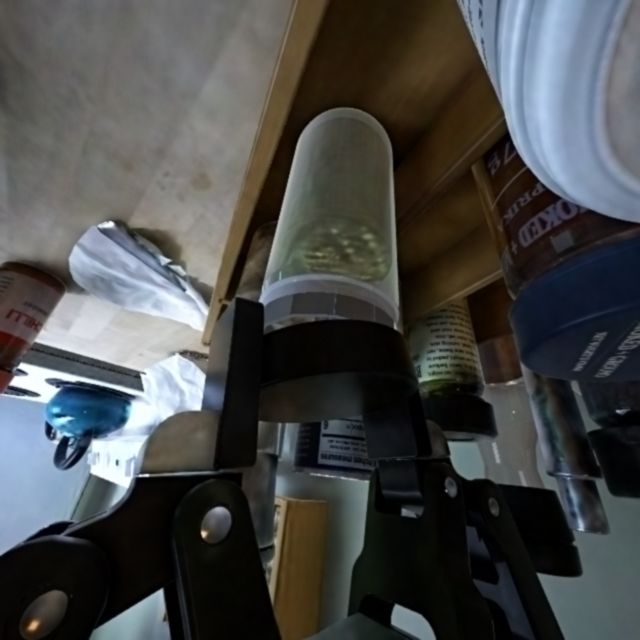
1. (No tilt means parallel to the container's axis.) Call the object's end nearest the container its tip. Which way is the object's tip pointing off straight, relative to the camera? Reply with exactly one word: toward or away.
away
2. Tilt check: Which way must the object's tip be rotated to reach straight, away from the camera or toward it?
The tip must be rotated 2° toward the camera.
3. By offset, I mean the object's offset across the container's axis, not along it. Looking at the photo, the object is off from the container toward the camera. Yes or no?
Yes
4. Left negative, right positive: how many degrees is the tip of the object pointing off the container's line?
-12°
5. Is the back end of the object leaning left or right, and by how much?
Right, 12°
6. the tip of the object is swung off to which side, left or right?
left
